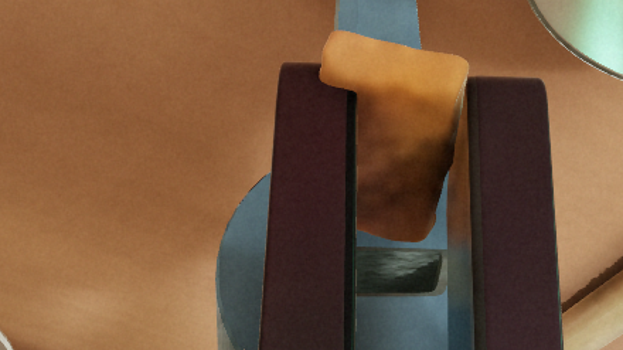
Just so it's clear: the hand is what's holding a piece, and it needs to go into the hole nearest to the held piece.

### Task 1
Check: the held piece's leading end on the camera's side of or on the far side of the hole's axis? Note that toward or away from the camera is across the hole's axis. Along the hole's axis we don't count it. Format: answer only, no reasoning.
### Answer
Camera's side
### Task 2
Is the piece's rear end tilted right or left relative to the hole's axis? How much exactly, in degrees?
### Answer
Left, 1°
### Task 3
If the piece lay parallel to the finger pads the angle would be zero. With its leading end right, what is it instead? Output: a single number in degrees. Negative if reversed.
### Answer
-1
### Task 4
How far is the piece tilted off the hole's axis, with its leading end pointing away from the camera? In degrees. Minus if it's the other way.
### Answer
4
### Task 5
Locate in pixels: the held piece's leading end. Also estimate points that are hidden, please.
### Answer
[375, 224]
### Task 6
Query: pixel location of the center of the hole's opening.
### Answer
[384, 272]
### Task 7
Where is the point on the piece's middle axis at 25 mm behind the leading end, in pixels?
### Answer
[391, 89]
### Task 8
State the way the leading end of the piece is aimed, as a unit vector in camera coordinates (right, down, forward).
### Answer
[-0.04, 0.55, 0.83]
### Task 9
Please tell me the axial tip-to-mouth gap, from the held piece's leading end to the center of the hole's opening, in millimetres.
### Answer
13.4 mm
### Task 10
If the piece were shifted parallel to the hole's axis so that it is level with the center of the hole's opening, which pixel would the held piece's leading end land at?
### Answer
[365, 288]
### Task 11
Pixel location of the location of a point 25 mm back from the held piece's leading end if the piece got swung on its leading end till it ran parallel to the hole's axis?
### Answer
[399, 72]
